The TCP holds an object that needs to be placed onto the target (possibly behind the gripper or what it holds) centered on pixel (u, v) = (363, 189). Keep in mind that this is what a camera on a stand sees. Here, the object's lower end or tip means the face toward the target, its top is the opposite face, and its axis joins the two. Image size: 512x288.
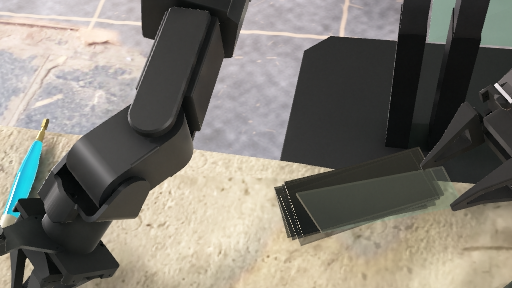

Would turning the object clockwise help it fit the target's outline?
No.
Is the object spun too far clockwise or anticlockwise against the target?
clockwise
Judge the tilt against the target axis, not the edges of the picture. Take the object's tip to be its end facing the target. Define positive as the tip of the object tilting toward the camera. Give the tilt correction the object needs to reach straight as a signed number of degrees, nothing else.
-4.1
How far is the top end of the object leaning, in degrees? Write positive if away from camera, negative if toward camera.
+4.1°
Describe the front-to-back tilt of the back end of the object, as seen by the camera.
Leaning away from the camera
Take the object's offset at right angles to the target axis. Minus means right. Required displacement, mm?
17 mm
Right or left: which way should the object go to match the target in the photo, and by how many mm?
Left, 17 mm
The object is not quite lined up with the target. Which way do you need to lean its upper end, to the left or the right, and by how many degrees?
To the left, 6.1°
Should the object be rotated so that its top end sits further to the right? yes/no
no
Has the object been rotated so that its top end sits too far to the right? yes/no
yes
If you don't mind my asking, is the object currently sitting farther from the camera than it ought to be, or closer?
closer
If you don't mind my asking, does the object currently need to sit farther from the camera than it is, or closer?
farther
